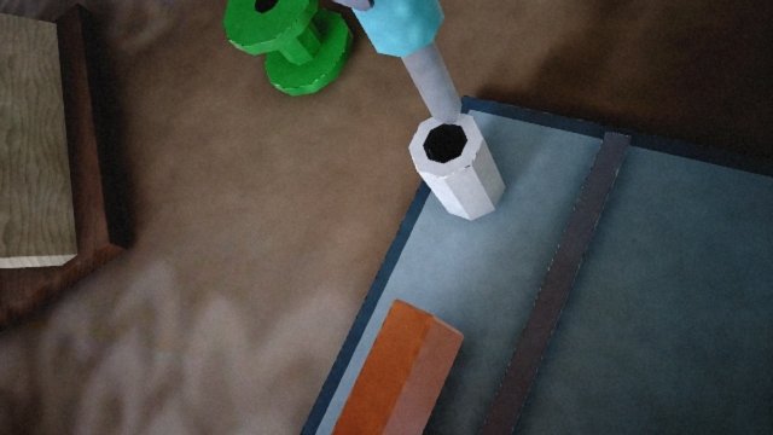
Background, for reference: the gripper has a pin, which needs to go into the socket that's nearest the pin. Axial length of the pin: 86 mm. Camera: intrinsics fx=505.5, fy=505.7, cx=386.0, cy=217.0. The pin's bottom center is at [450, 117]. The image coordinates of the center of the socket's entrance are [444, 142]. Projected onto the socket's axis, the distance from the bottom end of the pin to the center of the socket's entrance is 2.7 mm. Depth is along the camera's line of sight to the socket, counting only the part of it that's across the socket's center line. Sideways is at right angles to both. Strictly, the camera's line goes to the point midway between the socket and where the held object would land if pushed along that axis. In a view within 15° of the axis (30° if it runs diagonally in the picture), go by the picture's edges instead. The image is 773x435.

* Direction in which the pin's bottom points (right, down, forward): [0.36, 0.35, 0.86]
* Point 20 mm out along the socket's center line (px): [424, 107]
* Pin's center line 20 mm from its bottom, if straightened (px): [430, 78]
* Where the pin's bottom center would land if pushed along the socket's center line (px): [453, 121]
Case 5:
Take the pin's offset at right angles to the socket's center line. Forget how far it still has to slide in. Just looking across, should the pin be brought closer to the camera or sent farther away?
closer
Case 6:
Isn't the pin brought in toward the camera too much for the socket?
No
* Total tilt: 1 deg
